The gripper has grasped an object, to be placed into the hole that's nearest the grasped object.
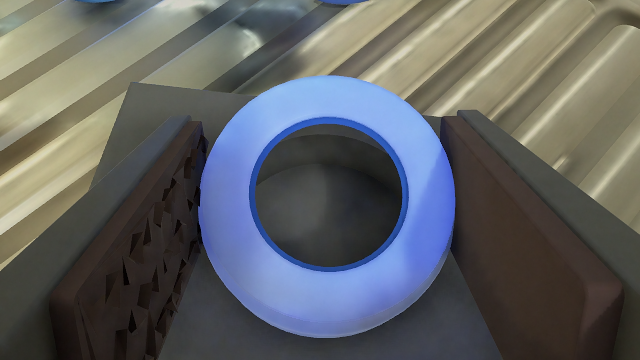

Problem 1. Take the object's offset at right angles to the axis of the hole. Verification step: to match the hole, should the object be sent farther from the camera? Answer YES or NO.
YES
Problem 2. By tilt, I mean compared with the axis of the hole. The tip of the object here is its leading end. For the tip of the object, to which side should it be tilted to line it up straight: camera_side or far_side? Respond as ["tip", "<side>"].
["tip", "camera_side"]
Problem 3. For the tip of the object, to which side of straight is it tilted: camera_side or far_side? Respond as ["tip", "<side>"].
["tip", "far_side"]
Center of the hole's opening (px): [323, 224]
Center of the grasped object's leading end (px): [325, 217]
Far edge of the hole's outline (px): [327, 134]
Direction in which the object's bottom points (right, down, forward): [-0.02, 0.26, 0.97]
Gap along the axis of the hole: 8.8 mm
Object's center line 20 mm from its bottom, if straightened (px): [328, 162]
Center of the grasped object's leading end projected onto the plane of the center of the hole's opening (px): [324, 236]
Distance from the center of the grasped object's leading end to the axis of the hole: 2.7 mm
